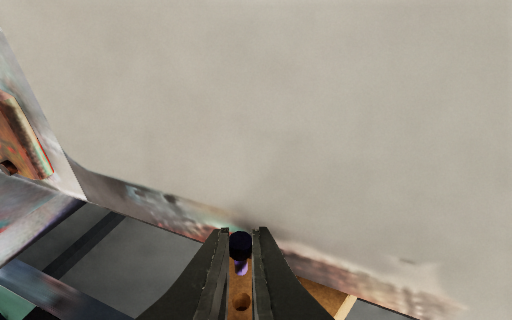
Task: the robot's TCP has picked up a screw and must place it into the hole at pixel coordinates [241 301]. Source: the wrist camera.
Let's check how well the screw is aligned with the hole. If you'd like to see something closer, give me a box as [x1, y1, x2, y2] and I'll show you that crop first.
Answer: [180, 210, 290, 320]
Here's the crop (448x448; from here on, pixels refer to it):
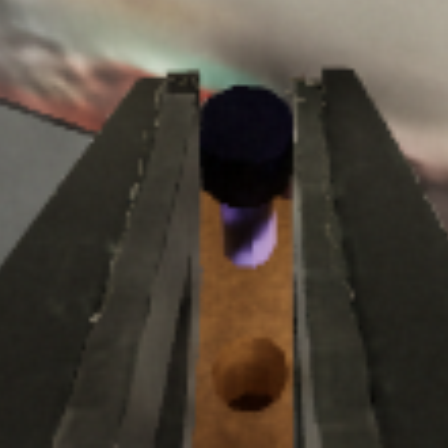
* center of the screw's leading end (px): (248, 245)
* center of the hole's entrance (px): (250, 372)
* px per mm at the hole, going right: 11.2
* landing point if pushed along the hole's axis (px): (249, 287)

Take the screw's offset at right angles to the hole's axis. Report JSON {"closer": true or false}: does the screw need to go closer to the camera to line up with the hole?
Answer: {"closer": true}

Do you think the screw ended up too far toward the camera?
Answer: No
